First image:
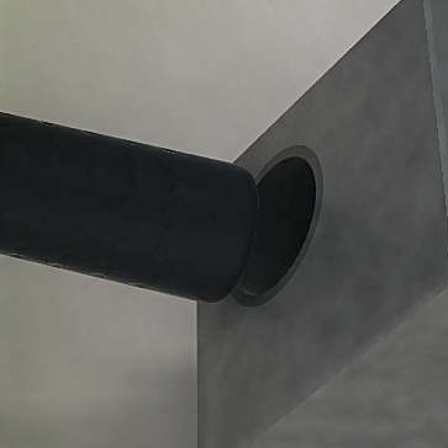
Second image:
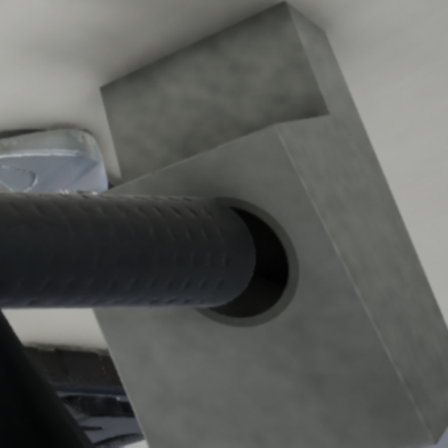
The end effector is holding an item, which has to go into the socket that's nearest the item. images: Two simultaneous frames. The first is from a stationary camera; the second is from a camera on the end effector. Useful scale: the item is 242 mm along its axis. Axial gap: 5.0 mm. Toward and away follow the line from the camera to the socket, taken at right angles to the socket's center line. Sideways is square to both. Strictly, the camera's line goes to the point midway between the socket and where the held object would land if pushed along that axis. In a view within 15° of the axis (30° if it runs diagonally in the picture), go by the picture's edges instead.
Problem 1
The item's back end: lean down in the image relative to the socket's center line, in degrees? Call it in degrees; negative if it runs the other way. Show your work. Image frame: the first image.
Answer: Leading end at (234, 236)
30 mm back along its center line: (48, 193)
If it were straight, that would be at (62, 171)
The difference has a component of 25.8 px down in the image
At about 6.72 px/mm, that's 25.8 / 6.72 = 3.8 mm
Its back end leans asin(3.8 / 30) = 7° that way, so its leading end points up in the image
=> +7

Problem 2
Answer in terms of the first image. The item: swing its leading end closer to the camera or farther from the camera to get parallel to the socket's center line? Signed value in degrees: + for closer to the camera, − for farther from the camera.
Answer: -6

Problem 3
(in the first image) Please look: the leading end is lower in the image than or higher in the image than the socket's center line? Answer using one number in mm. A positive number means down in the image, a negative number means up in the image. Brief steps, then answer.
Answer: Leading end at (234, 236), socket at (273, 225)
Gap along the axis ≈ 5.0 mm
Pushed straight in, it lands at (260, 246)
Its miss has a component of 24.3 px down in the image
Scale that way ≈ 6.29 px/mm
Offset = 24.3 / 6.29 = 3.9 mm
=> +3.9

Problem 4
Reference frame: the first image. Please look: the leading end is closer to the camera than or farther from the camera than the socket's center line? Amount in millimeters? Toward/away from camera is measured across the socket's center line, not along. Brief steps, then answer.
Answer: The first image: leading end at (234, 236), socket at (273, 225)
The second image: leading end at (204, 251), socket at (229, 261)
Let g be the gap along the axis, d the offset away from the first image's camera, and s the offset downward in the first image
s ≈ 3.9 mm
In the first image it looks 5.0 mm out along the axis: 0.89 g + 0.46 d = 5.0
In the second image it looks 3.3 mm out along the axis: 0.37 g - 0.7 d + 0.61 s = 3.3
Solving: g = 4.9 mm, d = 1.3 mm
=> Farther, 1.3 mm
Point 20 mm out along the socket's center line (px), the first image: (163, 183)
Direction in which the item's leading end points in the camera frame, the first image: [0.86, 0.21, 0.46]
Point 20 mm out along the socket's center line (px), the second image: (193, 277)
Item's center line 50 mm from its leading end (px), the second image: (75, 249)
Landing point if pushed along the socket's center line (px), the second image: (213, 248)

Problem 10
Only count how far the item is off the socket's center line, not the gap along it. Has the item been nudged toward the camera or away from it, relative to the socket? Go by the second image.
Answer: Away from it

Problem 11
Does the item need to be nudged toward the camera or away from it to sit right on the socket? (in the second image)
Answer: Toward it
